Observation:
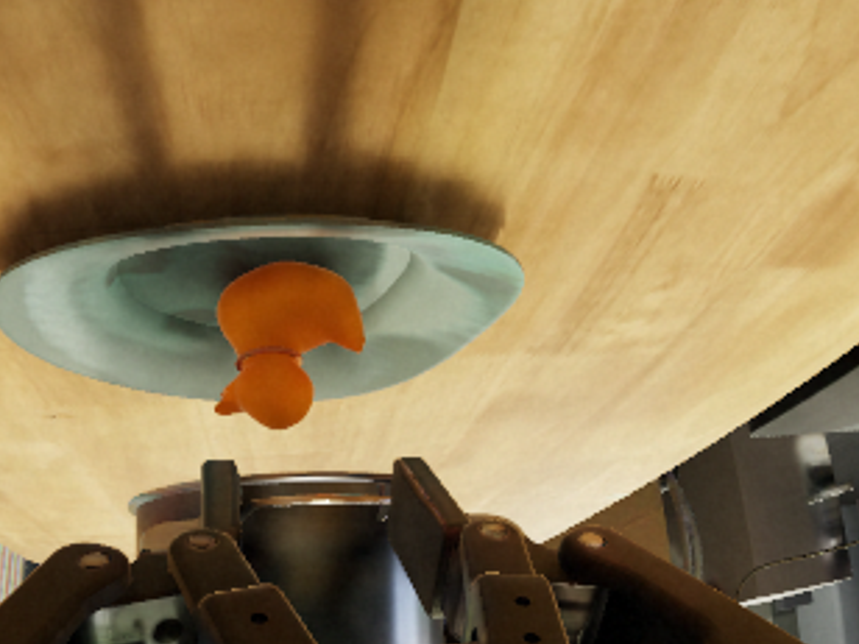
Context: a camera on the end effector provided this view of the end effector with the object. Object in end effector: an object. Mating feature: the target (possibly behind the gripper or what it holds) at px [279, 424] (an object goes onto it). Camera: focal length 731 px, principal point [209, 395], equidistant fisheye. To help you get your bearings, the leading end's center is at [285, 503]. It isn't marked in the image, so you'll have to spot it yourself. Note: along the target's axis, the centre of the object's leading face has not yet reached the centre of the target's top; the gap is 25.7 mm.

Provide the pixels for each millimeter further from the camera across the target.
1.1

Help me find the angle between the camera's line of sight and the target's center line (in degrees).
70

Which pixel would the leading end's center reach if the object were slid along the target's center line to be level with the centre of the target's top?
[281, 423]

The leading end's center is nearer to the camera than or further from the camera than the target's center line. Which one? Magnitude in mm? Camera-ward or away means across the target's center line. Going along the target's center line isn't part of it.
Unclear from this view: probably between 7 mm nearer and 4 mm further. A closer look or another angle would help.

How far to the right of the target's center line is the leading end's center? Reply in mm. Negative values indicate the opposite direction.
1

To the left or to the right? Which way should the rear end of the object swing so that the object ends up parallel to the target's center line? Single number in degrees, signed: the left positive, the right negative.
-1

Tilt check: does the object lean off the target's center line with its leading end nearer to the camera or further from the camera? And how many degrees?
4 degrees nearer

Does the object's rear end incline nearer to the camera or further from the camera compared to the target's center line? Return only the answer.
Further

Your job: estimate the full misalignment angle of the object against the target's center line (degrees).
4
